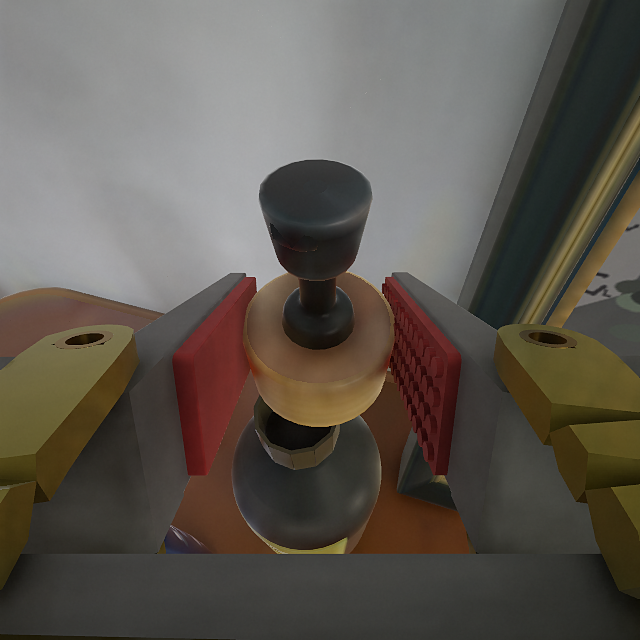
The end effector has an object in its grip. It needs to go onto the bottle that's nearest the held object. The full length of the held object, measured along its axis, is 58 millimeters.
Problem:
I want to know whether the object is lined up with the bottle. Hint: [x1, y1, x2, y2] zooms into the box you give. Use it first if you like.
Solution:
[100, 110, 480, 490]
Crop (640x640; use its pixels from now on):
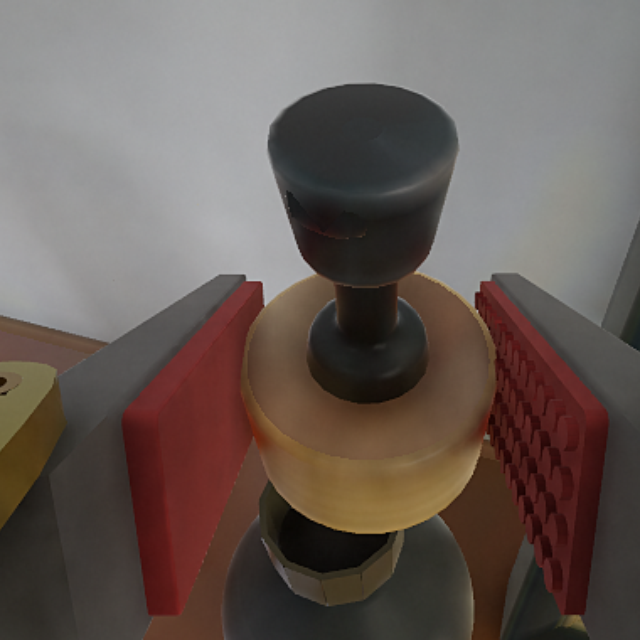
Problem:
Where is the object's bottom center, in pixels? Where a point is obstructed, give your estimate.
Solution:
(369, 431)
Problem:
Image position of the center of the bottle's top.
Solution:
(330, 506)
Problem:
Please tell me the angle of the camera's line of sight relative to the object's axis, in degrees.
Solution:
30.4
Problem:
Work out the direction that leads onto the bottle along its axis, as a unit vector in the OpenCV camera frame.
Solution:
[0.03, 0.60, 0.80]
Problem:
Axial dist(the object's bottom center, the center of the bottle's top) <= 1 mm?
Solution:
no
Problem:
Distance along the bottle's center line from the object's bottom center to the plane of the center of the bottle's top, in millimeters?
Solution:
35.1 mm
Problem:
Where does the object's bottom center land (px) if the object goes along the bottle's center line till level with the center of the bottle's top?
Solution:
(374, 513)
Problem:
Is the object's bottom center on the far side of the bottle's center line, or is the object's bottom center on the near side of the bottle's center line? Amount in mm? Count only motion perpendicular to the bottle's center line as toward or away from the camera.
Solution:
3.0 mm to the near side
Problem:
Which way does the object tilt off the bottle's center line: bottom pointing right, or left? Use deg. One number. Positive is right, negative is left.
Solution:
-0.8
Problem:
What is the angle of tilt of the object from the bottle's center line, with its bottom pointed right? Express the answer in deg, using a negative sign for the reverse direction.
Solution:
-0.8
